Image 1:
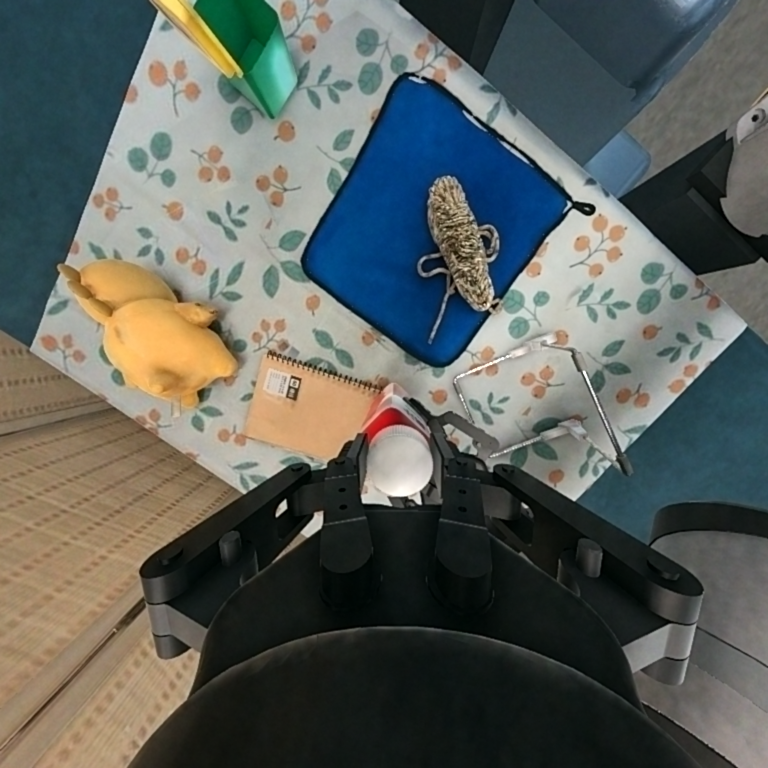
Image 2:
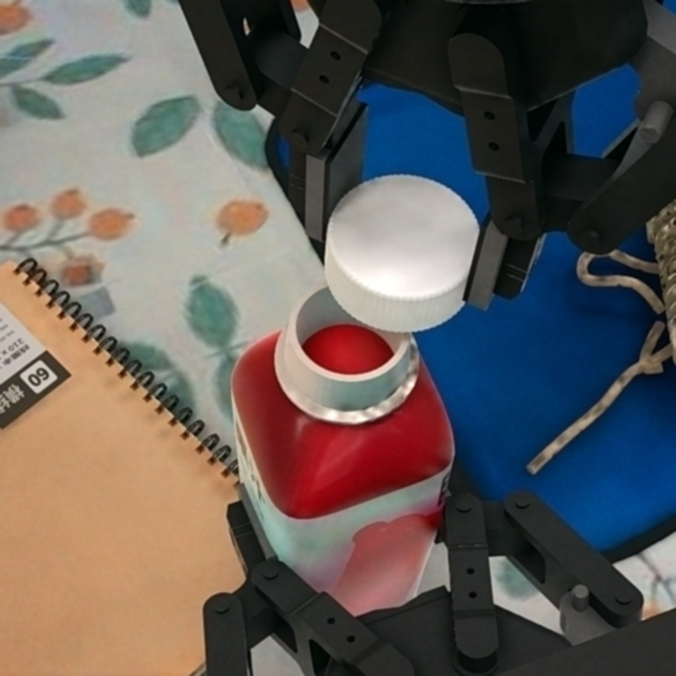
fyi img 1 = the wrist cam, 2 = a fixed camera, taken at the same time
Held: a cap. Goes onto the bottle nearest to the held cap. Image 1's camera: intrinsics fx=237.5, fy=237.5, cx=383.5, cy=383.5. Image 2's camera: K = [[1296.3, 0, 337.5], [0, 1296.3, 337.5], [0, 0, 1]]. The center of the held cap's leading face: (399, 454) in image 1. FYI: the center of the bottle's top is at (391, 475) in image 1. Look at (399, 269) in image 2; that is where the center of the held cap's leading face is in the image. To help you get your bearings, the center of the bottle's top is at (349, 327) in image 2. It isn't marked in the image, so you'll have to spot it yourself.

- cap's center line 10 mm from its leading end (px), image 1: (399, 461)
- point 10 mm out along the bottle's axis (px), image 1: (391, 484)
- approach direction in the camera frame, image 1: [0.05, -0.17, 0.98]
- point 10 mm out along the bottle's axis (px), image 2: (351, 308)
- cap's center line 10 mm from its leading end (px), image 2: (402, 247)
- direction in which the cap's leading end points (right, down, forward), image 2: [-0.04, 0.52, 0.85]
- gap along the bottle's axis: 6 mm
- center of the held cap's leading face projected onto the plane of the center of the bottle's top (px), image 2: (397, 281)
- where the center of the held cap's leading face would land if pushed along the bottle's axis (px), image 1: (398, 450)

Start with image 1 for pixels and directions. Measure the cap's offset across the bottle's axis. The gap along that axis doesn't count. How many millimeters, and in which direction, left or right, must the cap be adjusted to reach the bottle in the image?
5 mm, left

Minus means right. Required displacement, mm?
5 mm

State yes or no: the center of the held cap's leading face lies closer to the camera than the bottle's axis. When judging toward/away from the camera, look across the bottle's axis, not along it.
yes

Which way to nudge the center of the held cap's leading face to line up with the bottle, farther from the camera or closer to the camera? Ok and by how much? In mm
19 mm farther

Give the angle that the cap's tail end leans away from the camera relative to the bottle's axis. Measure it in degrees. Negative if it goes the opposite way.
-1.1

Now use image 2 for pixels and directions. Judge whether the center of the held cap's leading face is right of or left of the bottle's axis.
right
